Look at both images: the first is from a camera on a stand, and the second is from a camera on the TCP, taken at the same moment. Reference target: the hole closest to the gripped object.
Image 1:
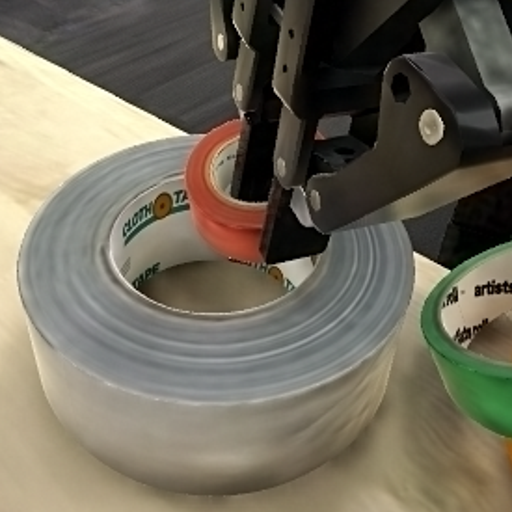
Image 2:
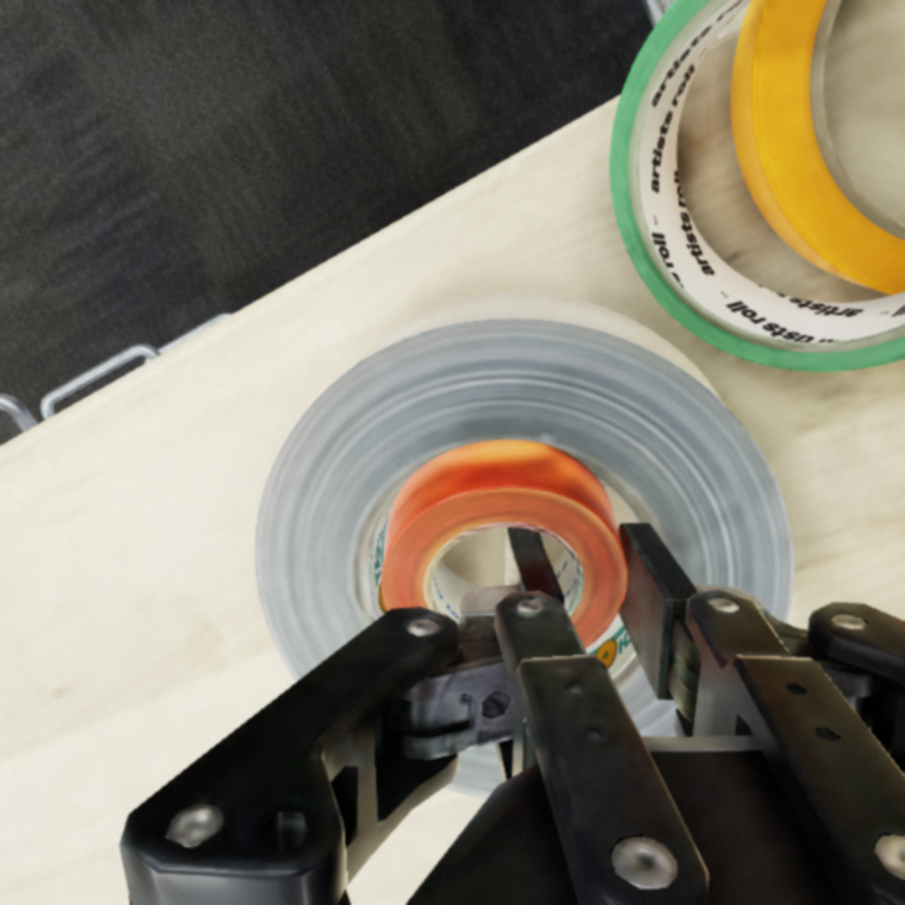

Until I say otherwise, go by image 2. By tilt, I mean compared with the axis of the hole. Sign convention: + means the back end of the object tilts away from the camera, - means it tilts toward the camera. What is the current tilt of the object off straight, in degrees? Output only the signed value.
+10

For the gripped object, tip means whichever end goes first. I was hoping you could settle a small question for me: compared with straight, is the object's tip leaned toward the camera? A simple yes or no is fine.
Yes
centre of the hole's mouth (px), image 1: (215, 235)
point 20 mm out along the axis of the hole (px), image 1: (215, 191)
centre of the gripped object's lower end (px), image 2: (500, 535)

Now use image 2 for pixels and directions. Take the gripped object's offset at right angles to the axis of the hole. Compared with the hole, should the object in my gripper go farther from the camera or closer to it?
It should go farther from the camera.

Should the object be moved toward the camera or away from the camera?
away from the camera
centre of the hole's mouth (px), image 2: (508, 588)
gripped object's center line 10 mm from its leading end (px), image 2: (503, 562)
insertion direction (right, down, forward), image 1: [0.01, 0.81, 0.59]
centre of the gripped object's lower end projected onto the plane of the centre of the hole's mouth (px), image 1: (263, 221)

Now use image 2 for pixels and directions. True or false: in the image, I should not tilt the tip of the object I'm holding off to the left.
True

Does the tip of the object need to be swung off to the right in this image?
Yes.
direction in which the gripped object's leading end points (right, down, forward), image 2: [-0.01, -0.51, 0.86]
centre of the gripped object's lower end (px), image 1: (264, 202)

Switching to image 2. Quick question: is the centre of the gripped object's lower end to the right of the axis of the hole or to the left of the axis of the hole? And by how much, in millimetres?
left, 4 mm

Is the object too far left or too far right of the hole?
left
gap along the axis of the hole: 9 mm
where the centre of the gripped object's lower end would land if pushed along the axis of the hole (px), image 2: (503, 519)
